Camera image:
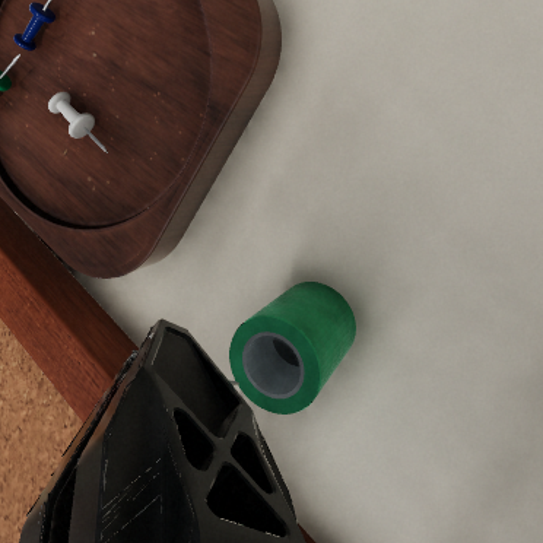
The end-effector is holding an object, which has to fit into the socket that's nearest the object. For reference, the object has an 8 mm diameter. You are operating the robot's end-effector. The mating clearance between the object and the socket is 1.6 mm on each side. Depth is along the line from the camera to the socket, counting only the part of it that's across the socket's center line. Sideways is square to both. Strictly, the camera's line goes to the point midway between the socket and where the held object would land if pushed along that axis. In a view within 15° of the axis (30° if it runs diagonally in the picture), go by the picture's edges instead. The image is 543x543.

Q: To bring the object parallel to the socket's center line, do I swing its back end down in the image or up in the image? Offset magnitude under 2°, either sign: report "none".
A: down

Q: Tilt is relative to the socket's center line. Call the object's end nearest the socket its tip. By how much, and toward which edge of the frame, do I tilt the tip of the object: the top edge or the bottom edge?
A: 28° toward the top edge

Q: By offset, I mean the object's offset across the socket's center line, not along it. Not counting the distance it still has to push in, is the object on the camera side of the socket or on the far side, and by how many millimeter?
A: On the far side, 5.7 mm.
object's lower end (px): [239, 383]
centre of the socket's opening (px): [272, 365]
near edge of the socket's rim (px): [290, 347]
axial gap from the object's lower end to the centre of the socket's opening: 4.0 mm
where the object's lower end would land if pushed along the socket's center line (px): [248, 375]
